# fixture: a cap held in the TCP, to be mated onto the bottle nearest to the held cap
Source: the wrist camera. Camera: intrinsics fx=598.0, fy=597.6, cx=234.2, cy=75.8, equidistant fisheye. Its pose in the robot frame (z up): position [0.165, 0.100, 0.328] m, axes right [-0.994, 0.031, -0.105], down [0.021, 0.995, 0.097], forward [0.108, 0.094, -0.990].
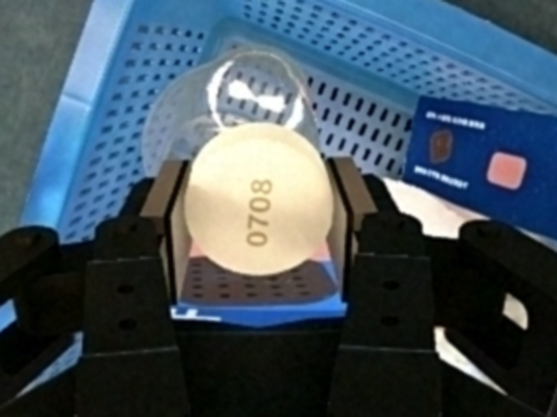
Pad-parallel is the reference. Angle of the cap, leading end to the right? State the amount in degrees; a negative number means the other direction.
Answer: 0
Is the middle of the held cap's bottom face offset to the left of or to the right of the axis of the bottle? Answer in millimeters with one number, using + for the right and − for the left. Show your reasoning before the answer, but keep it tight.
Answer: Leading end at [258, 185], bottle at [216, 179]
Gap along the axis ≈ 5.2 mm
Pushed straight on, it lands at [259, 180]
Its miss has a component of 41.3 px to the right
Scale that way ≈ 3.69 px/mm
Offset = 41.3 / 3.69 = 11.2 mm
Final answer: 11.2
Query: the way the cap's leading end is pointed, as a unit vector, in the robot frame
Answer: [0.07, -0.13, -0.99]
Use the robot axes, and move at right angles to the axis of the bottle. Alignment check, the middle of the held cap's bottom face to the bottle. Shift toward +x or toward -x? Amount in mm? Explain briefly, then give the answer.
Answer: Move to the right ≈ -11.2 mm, along [-0.93, 0.37, 0.00]
Move away from the viewer ≈ 3.9 mm, along [0.37, 0.93, 0.00]
x: -11.2 × -0.93 + 3.9 × 0.37 = 11.9 mm
Final answer: +x, 11.9 mm
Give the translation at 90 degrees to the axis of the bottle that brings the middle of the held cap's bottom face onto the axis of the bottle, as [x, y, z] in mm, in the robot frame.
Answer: [11.9, -0.4, 0.0]
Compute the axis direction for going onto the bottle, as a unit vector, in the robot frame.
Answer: [0.00, 0.00, -1.00]
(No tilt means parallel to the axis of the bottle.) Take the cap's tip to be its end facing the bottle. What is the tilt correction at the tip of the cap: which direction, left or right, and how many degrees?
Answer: Right, 7°
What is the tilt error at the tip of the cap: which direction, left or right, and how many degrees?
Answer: Left, 7°
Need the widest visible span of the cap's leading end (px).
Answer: 136 px
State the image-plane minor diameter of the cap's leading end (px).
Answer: 124 px
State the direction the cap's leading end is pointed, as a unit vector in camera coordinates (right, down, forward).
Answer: [0.03, -0.23, 0.97]
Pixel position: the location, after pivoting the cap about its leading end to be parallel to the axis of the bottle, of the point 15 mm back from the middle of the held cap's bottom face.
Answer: [254, 203]
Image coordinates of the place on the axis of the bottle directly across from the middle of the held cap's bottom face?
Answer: [213, 184]
